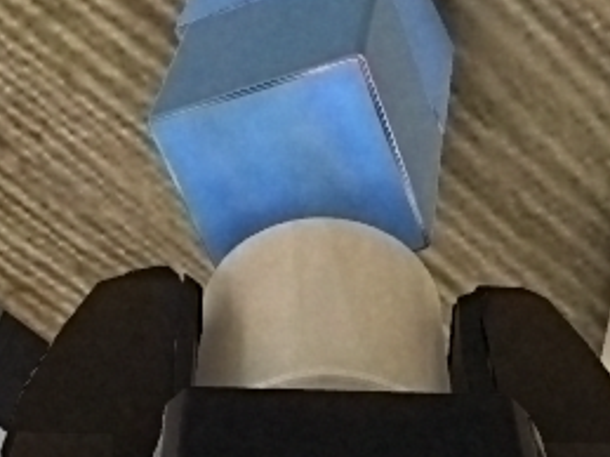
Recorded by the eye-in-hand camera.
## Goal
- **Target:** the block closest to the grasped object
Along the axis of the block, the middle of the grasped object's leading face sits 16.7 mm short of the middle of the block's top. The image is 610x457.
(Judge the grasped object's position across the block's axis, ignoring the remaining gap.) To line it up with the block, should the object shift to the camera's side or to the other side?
the camera's side
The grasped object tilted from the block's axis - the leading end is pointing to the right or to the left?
Left
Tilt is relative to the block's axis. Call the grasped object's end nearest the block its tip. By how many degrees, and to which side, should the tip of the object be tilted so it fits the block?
7° to the right
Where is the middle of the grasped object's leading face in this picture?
[321, 316]
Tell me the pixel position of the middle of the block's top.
[291, 184]
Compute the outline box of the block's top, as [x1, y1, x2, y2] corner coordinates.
[139, 52, 439, 304]
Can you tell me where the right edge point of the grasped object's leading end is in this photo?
[437, 333]
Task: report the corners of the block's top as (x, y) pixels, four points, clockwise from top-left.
[139, 118], [360, 52], [439, 249], [228, 304]
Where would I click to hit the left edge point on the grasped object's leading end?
[202, 299]
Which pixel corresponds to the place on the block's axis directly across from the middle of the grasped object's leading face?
[274, 253]
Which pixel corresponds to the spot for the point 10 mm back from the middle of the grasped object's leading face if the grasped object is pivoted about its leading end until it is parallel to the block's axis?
[311, 364]
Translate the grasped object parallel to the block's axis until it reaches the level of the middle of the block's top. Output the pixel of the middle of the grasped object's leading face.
[335, 244]
